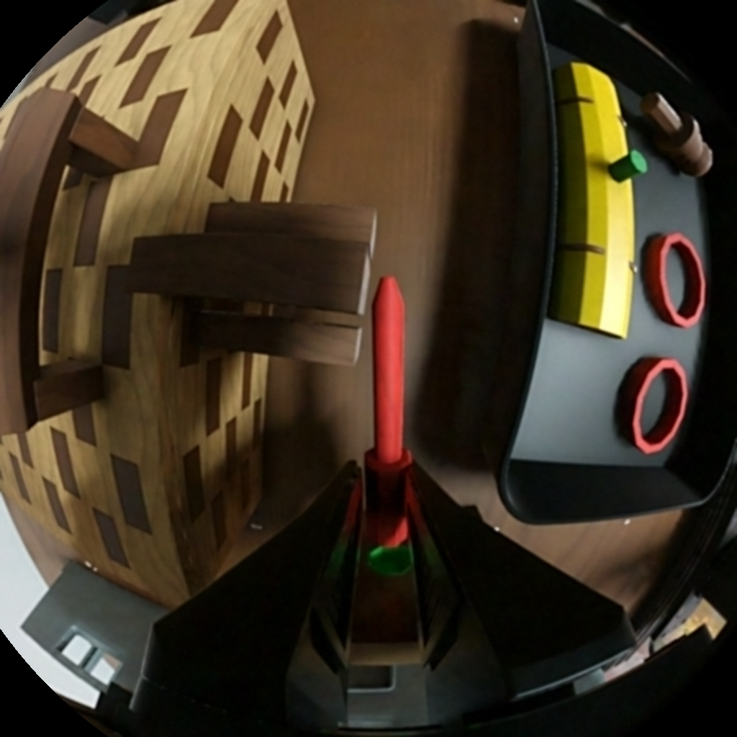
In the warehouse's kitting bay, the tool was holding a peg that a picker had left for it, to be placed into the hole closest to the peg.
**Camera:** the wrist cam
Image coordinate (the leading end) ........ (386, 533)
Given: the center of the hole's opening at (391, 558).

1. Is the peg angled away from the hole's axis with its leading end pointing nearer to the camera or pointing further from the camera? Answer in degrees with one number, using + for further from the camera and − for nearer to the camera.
10
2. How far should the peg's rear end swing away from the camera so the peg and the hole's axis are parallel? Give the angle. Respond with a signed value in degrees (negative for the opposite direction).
10
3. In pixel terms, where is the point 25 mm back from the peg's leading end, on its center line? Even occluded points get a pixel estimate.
(387, 483)
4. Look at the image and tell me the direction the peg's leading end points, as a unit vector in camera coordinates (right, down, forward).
[0.02, 0.95, 0.32]
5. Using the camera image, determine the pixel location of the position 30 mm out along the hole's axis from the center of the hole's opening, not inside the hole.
(393, 496)
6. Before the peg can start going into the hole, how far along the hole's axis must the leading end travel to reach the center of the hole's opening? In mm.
13 mm
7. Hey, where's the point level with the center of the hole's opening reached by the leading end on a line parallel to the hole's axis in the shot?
(385, 558)
